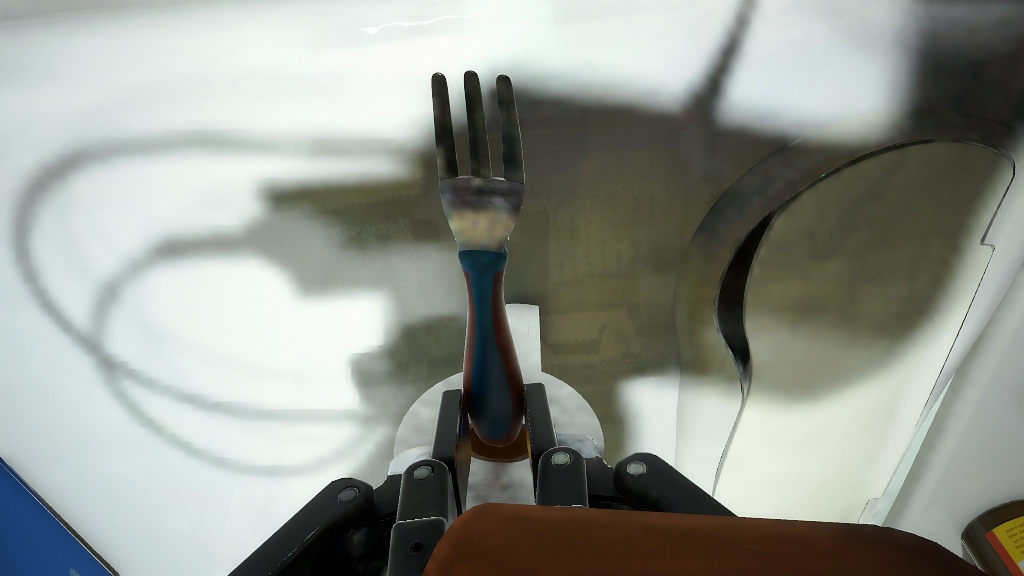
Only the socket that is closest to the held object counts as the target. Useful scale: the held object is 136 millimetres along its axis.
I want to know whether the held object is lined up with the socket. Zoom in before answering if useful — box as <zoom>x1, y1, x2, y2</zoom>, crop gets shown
<zoom>360, 260, 630, 530</zoom>
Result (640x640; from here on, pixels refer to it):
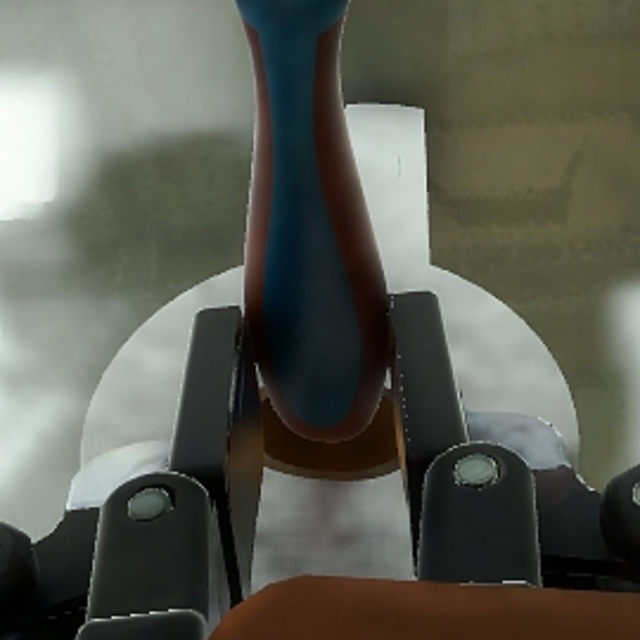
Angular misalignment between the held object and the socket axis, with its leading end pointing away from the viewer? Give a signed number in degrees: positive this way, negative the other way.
4
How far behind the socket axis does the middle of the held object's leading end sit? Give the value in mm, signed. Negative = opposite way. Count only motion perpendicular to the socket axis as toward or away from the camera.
-3.3
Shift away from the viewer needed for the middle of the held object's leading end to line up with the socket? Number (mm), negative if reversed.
3.3
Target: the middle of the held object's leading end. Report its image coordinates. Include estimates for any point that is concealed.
(326, 432)
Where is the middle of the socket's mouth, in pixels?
(329, 427)
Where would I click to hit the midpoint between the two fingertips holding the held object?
(323, 359)
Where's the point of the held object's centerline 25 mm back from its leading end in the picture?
(319, 329)
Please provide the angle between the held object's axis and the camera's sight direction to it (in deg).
33
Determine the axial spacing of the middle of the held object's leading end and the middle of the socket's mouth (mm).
3.1
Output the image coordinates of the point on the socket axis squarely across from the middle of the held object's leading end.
(328, 414)
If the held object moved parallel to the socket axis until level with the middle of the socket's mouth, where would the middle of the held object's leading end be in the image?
(327, 445)
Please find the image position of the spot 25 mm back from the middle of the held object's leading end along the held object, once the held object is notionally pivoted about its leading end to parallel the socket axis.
(319, 318)
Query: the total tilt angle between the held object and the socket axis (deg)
4
